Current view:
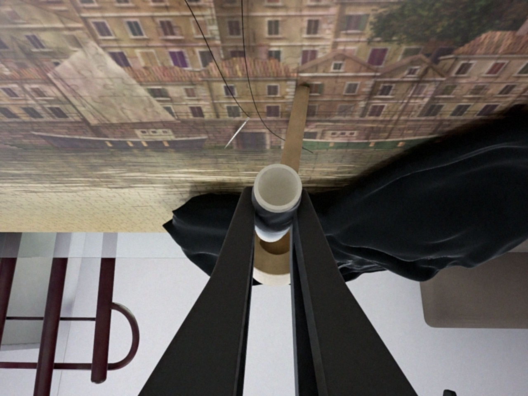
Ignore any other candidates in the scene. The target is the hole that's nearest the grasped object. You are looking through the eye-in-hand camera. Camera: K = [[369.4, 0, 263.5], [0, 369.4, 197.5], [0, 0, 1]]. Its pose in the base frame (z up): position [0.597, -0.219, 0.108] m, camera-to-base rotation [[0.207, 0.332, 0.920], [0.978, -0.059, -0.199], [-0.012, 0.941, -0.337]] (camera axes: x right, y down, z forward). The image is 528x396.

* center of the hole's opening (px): (277, 235)
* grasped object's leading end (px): (270, 226)
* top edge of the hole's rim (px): (277, 216)
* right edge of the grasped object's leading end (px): (285, 226)
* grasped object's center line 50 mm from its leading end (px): (277, 188)
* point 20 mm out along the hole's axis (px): (278, 221)
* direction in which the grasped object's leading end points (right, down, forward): [-0.02, 0.26, 0.97]
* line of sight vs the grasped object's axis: 11 degrees
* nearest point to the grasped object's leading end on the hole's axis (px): (277, 229)
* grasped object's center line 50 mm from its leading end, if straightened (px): (271, 173)
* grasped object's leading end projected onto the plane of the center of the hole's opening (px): (270, 232)
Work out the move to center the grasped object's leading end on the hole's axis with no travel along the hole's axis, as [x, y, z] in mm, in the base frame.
[0.5, 2.7, 1.1]
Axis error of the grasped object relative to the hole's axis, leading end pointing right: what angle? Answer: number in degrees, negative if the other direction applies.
-2
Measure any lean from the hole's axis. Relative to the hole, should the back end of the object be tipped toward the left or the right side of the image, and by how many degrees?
Toward the left side, 2 degrees
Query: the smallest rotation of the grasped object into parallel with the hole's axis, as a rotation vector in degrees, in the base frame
[-1, -4, 2]
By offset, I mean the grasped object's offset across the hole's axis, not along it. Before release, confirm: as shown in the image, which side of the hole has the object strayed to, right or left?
Left
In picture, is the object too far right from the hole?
No
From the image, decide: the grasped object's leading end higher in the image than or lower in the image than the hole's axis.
higher
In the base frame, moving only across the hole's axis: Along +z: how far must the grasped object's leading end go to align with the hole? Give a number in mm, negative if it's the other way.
1.1
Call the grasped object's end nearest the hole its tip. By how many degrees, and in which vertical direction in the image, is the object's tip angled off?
5° up
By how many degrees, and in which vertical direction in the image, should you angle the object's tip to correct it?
5° down
